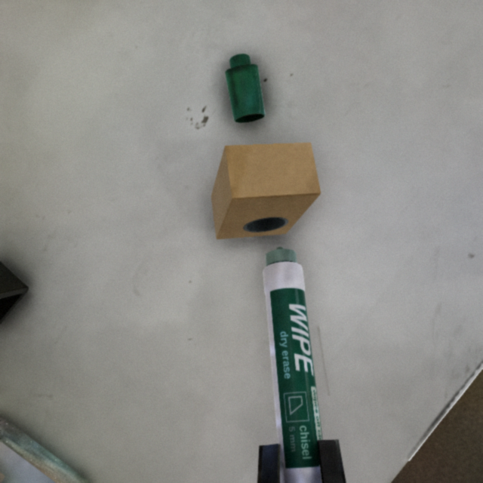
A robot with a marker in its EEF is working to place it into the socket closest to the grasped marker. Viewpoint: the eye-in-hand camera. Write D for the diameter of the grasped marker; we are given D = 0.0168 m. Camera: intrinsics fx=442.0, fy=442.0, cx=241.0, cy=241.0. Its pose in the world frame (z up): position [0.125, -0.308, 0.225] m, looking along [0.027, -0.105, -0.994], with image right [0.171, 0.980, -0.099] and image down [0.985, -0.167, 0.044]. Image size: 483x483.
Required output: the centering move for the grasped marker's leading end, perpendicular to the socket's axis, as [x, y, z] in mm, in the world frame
[-0.1, -4.5, 0.3]
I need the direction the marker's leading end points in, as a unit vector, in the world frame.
[-0.89, 0.05, -0.45]
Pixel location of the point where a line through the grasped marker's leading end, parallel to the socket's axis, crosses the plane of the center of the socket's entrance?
(275, 223)
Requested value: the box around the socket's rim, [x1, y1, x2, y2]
[246, 218, 285, 231]
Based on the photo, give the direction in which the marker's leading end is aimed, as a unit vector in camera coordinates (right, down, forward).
[-0.06, -0.91, 0.42]
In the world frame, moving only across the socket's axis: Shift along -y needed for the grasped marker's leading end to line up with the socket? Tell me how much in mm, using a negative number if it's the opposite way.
4
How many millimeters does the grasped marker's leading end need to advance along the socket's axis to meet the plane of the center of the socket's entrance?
11 mm
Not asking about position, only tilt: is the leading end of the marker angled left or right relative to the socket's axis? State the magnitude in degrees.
Right, 3°
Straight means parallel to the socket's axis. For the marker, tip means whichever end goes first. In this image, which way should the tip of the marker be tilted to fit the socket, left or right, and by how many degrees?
Left, 3 degrees
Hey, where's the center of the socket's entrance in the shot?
(265, 225)
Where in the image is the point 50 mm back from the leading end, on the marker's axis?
(291, 365)
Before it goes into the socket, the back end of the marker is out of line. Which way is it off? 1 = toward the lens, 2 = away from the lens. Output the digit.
1
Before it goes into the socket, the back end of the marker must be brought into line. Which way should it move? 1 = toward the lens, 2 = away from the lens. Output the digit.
2
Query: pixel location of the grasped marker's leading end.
(279, 246)
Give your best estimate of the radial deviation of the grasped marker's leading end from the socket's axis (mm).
4 mm
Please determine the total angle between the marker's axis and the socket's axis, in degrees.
10°
